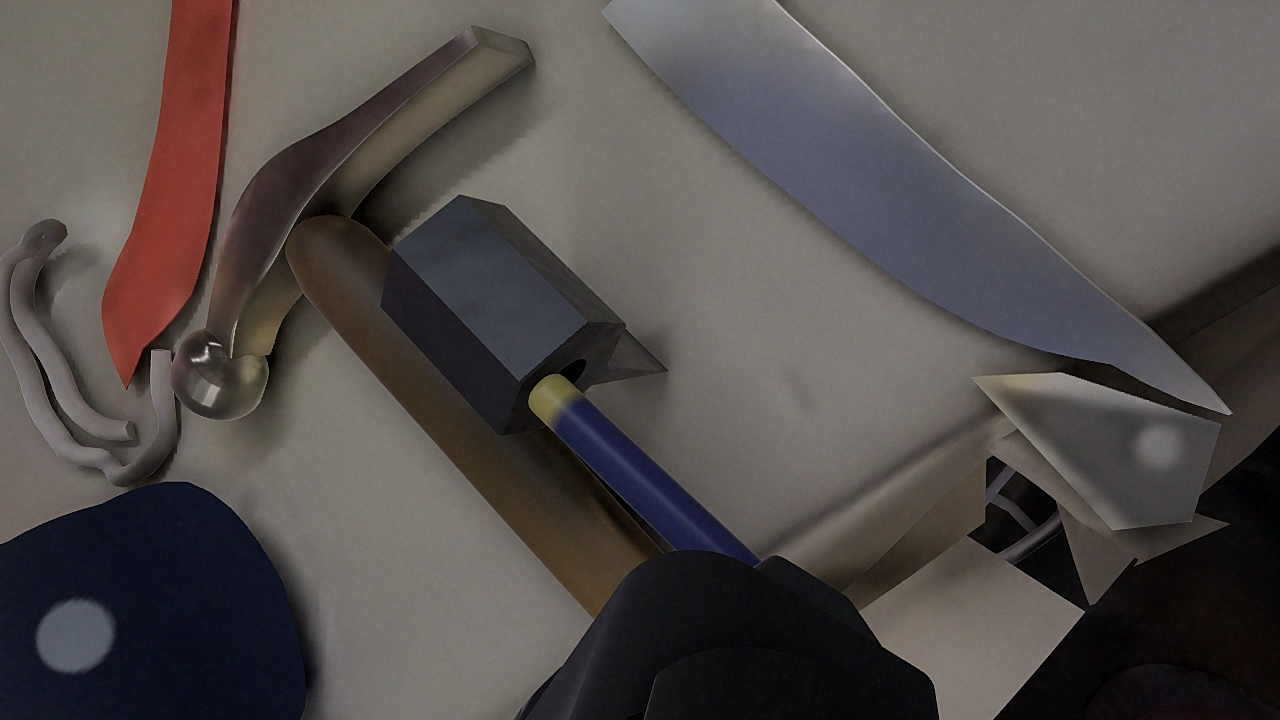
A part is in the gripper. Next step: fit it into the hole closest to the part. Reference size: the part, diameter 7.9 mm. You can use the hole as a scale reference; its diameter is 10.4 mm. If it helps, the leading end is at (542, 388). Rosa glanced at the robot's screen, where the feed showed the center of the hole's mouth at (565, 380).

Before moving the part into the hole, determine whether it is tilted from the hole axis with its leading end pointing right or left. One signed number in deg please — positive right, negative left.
-3

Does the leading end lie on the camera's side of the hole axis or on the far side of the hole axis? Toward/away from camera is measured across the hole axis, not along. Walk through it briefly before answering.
Leading end at (542, 388), hole at (565, 380)
Gap along the axis ≈ 1.7 mm
Pushed straight in, it lands at (536, 382)
Its miss has a component of 18.1 px towards the camera
Scale that way ≈ 1.87 px/mm
Offset = 18.1 / 1.87 = 9.7 mm
Answer: camera's side

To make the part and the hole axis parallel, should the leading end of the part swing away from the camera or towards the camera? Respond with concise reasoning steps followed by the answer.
Leading end at (542, 388)
30 mm back along its center line: (667, 507)
If it were straight, that would be at (664, 515)
The difference has a component of 2.7 px towards the camera
At about 0.94 px/mm, that's 2.7 / 0.94 = 2.9 mm
Its tail end leans asin(2.9 / 30) = 6° that way, so its leading end points away from the camera
Answer: towards
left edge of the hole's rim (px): (544, 400)
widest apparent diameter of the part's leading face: 46 px
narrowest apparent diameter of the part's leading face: 19 px
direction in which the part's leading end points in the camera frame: [-0.70, -0.62, 0.37]
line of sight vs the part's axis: 65°
